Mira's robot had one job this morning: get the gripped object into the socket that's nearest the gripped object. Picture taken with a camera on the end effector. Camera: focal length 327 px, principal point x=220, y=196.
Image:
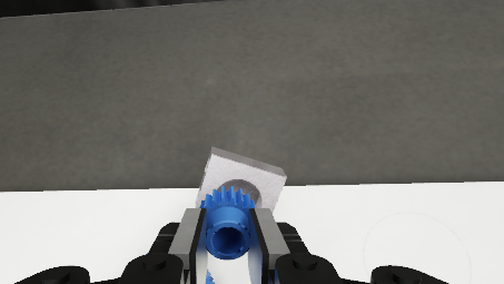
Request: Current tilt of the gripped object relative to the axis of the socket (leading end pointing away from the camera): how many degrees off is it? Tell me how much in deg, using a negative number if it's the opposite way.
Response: -4

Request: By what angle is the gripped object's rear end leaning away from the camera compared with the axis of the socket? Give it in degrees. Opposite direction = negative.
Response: 4

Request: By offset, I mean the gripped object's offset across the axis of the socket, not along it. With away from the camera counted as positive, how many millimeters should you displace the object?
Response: 7.7 mm

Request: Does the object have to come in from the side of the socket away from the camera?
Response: No

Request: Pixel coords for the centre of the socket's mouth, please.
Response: x=237, y=202

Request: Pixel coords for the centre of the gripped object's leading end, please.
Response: x=227, y=212

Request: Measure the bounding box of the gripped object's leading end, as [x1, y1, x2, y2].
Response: [198, 186, 256, 237]

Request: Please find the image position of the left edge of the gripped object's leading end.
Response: x=198, y=214

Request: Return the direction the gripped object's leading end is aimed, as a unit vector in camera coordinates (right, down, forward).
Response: [0.01, -0.42, 0.91]

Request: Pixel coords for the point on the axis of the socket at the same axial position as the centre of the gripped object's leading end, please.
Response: x=240, y=229

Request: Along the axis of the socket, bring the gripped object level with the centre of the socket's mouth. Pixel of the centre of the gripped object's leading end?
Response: x=226, y=188

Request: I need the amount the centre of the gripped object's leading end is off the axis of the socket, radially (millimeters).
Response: 8.9 mm
